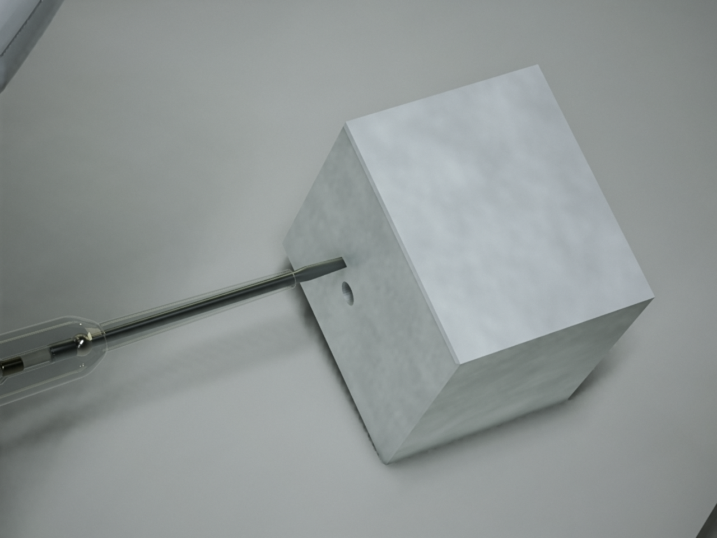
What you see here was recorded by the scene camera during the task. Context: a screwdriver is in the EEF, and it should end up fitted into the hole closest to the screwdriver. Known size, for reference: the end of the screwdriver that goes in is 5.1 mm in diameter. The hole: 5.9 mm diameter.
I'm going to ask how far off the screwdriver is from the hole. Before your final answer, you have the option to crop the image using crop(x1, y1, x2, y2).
crop(220, 180, 390, 350)
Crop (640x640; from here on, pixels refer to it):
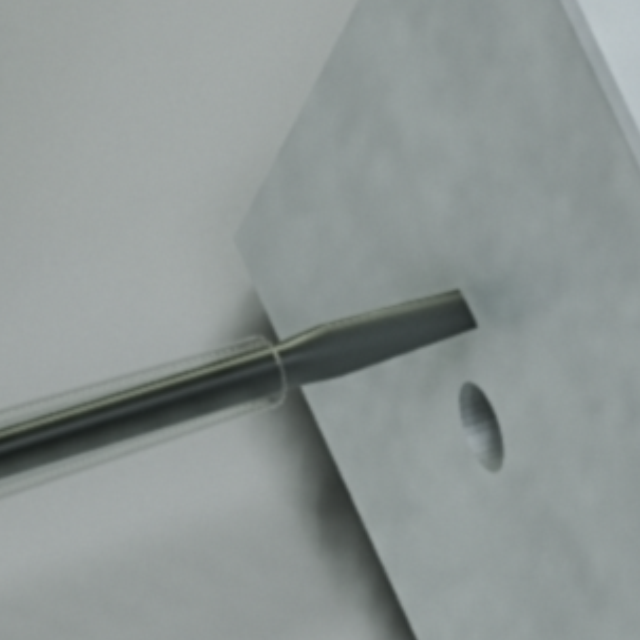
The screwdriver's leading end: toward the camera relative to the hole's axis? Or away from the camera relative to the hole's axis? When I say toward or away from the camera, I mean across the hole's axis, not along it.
Toward
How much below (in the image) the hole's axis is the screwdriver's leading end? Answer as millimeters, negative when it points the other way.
-7.2
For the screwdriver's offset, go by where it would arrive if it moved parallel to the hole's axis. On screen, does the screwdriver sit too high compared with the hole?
Yes
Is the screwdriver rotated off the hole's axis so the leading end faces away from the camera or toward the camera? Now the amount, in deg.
2° away
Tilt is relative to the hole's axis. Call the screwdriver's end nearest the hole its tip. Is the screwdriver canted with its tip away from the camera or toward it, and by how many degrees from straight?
Tip away from the camera, 2°
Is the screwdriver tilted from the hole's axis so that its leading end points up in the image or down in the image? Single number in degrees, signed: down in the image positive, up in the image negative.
0
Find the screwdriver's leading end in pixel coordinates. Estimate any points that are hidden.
(467, 308)
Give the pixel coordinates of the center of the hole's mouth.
(481, 427)
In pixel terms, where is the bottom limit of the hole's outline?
(496, 472)
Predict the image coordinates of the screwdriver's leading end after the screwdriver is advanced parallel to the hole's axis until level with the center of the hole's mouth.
(477, 305)
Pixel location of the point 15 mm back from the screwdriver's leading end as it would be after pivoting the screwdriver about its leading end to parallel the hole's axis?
(246, 379)
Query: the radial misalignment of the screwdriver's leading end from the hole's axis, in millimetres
9.1
